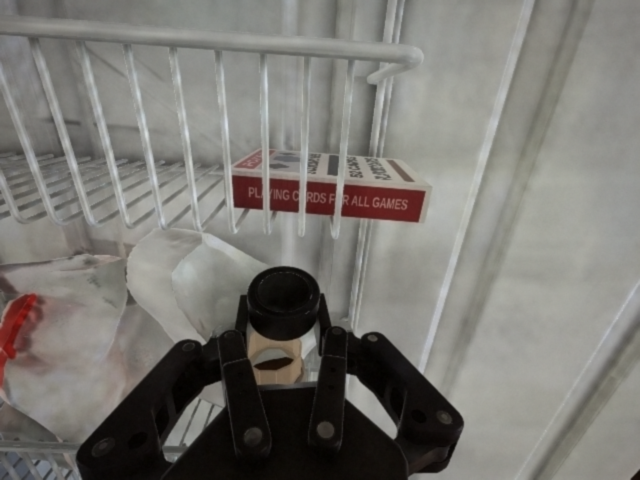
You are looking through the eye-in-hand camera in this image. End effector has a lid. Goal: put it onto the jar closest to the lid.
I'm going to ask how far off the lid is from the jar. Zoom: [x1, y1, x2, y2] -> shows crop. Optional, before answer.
[200, 260, 360, 420]
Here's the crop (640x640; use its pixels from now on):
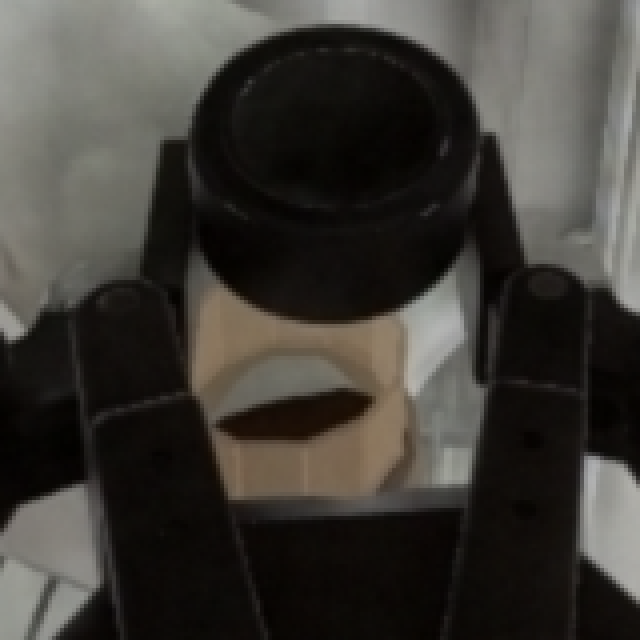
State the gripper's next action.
Swing the lid's top 12 degrees farther from the camera, pivoting on its lower end. Shift the lid 7.3 mm left and 14.3 mm closer to the camera. Then push it straight on.
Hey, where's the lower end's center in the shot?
(334, 206)
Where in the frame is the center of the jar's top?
(287, 349)
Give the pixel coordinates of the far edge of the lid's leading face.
(332, 107)
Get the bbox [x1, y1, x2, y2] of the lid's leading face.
[194, 107, 469, 325]
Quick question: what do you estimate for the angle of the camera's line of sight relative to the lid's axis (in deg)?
40 degrees
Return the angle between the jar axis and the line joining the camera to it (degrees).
46 degrees
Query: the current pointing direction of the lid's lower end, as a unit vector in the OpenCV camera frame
[-0.09, 0.80, 0.59]
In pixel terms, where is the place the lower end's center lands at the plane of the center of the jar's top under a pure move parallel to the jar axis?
(333, 283)
